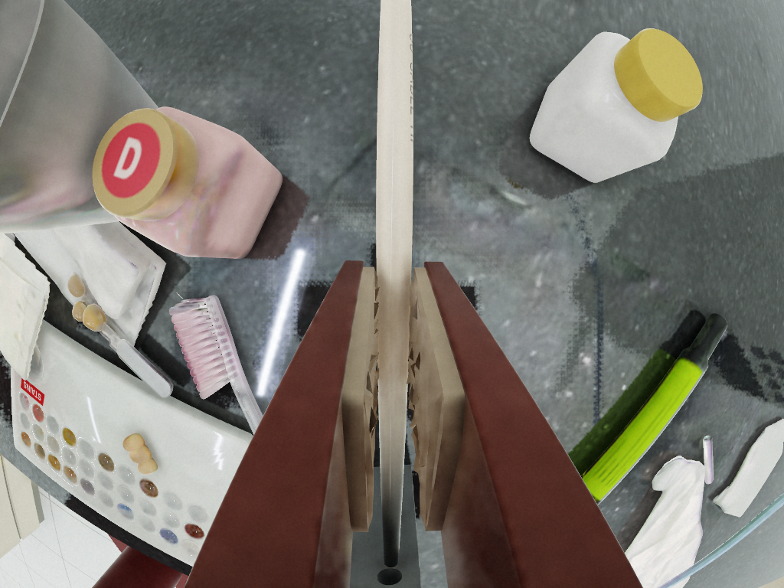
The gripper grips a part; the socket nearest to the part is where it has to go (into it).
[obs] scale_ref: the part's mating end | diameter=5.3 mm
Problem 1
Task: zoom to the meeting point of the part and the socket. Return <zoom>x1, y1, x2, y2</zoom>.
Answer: <zoom>320, 428, 480, 588</zoom>
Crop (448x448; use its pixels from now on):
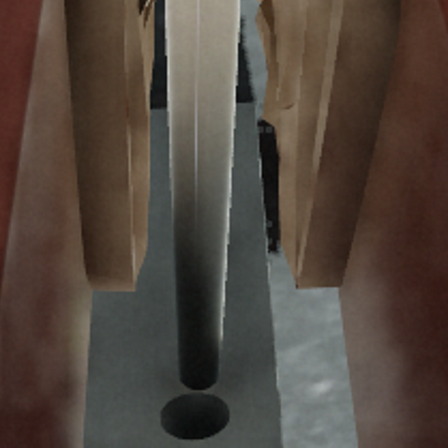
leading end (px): (198, 382)
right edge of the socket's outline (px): (230, 411)
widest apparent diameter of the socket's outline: 71 px
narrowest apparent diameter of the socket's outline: 47 px
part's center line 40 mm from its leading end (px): (201, 91)
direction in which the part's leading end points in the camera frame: [-0.01, 0.97, 0.23]

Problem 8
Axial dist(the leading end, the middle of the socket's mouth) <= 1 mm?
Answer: yes
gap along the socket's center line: 0.3 mm
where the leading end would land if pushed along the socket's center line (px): (199, 384)

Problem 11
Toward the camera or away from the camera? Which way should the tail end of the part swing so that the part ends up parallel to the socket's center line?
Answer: away

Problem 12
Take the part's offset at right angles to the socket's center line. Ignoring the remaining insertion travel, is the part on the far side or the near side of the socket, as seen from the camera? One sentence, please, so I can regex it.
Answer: It is on the far side.
